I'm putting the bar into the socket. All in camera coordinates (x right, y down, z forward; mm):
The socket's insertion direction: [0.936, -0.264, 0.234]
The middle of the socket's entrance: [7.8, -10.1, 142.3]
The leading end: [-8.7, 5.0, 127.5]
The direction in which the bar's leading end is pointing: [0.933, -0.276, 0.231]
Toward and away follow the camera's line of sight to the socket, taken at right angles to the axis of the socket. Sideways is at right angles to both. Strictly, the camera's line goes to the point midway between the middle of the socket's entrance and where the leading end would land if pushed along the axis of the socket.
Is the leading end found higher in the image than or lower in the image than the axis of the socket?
lower

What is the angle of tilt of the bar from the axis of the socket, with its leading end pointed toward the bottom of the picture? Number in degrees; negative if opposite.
-1

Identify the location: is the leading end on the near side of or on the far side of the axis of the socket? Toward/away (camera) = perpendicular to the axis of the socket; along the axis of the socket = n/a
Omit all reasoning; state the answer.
near side

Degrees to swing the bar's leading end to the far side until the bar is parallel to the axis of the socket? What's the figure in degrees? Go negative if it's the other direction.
0
